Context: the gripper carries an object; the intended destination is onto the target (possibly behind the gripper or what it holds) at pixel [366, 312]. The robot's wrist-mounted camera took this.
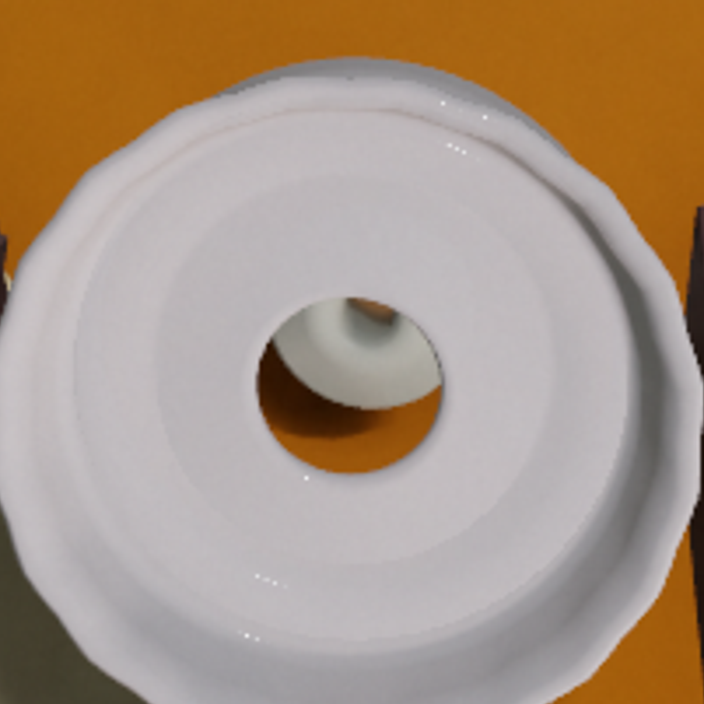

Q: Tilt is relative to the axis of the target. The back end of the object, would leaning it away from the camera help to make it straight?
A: Yes
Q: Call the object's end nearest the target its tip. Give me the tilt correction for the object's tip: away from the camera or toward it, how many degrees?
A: Toward the camera, 2°
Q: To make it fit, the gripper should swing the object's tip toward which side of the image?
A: Right
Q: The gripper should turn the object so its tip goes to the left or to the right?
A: So the tip goes to the right.
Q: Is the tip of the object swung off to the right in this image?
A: No.
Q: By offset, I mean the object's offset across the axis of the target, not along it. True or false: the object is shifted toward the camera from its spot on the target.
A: True
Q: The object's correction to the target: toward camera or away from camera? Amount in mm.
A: Away from camera, 2.3 mm.
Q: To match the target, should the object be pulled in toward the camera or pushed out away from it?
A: Pushed out
